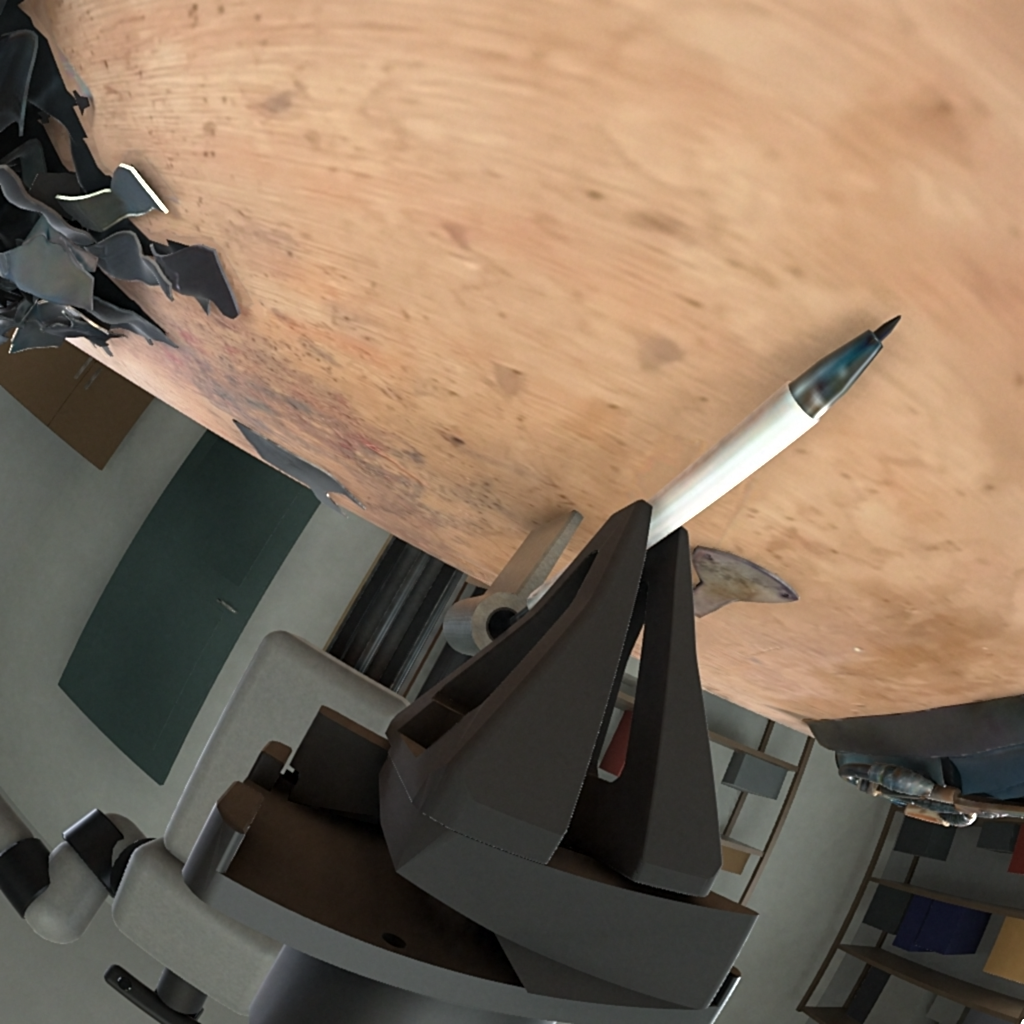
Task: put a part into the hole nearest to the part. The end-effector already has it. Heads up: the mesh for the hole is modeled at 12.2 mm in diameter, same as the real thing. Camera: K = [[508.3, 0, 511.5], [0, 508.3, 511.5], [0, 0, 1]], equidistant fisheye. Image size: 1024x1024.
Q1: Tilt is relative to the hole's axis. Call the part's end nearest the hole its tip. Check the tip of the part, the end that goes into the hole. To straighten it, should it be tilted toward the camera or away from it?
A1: Away from it

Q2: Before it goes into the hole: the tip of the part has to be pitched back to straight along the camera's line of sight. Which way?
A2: Away from the lens
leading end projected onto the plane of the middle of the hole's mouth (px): (511, 622)
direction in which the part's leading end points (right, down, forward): [-0.42, 0.48, 0.77]
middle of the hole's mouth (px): (504, 626)
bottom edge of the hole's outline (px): (504, 643)

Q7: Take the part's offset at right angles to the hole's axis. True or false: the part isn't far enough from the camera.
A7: False

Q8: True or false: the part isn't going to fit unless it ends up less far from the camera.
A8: True
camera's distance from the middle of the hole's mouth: 18.3 cm

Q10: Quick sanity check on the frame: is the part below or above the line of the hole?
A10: Above
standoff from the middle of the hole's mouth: 2 mm
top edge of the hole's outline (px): (504, 609)
